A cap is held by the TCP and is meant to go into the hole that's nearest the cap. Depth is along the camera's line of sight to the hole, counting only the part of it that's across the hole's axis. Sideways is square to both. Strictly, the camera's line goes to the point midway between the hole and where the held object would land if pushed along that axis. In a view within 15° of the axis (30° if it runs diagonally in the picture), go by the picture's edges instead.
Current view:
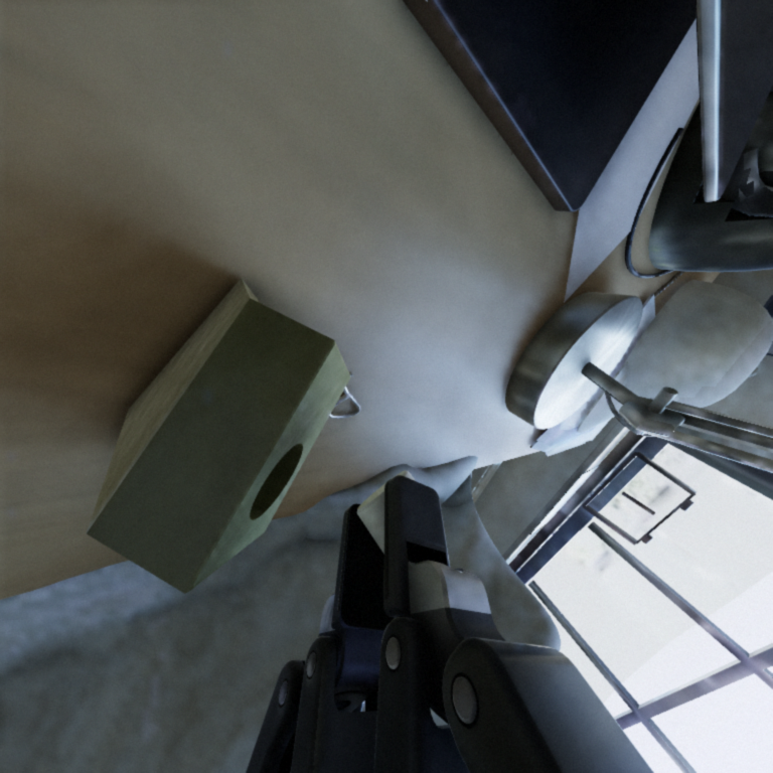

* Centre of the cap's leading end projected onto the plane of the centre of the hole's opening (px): (300, 445)
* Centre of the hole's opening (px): (279, 479)
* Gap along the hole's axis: 38 mm
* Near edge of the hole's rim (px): (267, 477)
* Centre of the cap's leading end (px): (381, 489)
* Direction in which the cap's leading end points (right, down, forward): [-0.60, -0.77, 0.20]

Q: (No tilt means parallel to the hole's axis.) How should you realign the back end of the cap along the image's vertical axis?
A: Tilt it up

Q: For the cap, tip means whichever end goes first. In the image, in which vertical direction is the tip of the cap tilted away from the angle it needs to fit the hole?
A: Up
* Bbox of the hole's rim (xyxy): [249, 443, 302, 520]
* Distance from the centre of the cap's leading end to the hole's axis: 15 mm
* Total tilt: 26.1°
